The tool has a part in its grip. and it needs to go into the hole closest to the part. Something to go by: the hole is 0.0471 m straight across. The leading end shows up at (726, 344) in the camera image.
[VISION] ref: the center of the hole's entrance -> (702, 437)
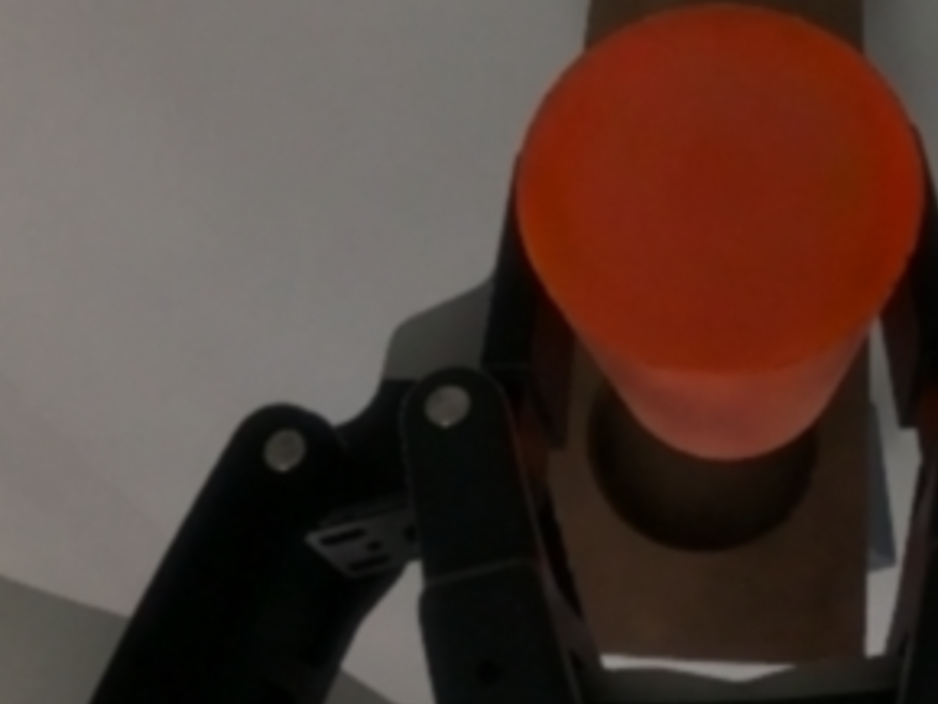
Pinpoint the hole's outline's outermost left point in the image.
(586, 434)
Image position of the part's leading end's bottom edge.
(725, 459)
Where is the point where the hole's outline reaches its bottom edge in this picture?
(701, 553)
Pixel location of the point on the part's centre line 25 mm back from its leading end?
(725, 310)
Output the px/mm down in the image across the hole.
4.9
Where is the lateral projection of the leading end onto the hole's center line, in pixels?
(700, 434)
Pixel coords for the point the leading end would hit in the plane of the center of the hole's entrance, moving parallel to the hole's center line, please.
(727, 352)
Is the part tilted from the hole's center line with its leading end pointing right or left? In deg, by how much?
1 degree left
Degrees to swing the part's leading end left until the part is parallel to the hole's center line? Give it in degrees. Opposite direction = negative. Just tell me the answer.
-1
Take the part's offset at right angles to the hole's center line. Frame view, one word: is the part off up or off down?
up
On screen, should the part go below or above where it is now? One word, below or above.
below
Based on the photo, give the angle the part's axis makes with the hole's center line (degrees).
3
